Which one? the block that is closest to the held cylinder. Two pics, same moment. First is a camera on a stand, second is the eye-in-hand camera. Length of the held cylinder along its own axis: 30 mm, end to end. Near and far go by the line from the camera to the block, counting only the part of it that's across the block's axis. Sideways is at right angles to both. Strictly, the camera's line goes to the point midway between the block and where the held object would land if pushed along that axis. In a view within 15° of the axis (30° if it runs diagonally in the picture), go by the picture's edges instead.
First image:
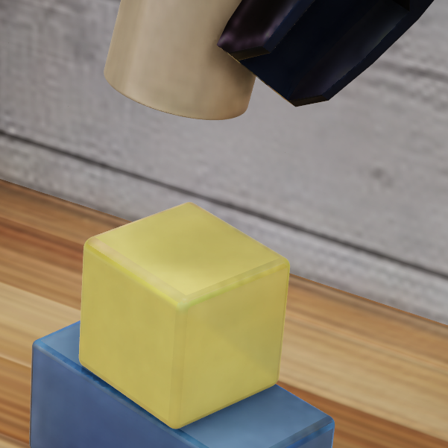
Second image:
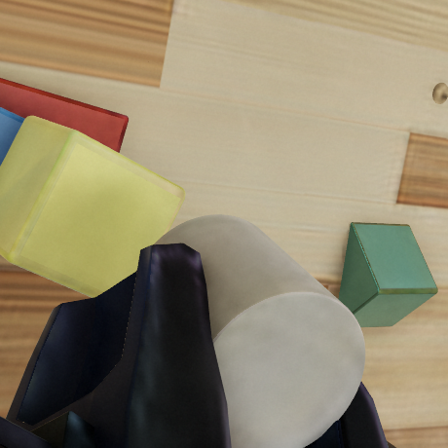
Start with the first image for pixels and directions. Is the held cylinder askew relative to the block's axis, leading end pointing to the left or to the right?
Left
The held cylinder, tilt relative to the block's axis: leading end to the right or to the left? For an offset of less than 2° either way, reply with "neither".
Left
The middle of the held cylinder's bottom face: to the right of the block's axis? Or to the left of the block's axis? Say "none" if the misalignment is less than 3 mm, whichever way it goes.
Left
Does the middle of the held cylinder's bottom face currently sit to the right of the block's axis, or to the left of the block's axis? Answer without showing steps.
Left
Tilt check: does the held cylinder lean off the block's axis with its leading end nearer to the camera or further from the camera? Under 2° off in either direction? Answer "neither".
Nearer
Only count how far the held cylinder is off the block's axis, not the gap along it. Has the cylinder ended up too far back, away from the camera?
Yes
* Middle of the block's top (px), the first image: x=187, y=247
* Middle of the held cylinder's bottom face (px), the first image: x=175, y=90
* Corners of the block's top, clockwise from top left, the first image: x=81, y=237, x=191, y=197, x=293, y=258, x=183, y=302
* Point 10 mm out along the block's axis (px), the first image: x=190, y=202
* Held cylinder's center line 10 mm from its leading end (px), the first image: x=188, y=41
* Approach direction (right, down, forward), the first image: [-0.08, 0.87, 0.49]
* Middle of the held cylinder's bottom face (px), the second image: x=205, y=287
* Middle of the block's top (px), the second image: x=103, y=225
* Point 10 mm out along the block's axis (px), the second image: x=124, y=237
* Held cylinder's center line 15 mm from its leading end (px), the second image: x=240, y=329
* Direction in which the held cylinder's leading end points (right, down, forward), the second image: [-0.34, -0.32, 0.88]
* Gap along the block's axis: 30.3 mm
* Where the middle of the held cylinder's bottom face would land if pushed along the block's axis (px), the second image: x=131, y=245
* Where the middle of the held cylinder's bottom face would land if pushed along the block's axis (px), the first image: x=166, y=229
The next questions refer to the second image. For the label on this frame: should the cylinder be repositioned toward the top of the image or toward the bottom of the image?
Top
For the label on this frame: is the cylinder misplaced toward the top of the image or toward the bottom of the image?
Bottom
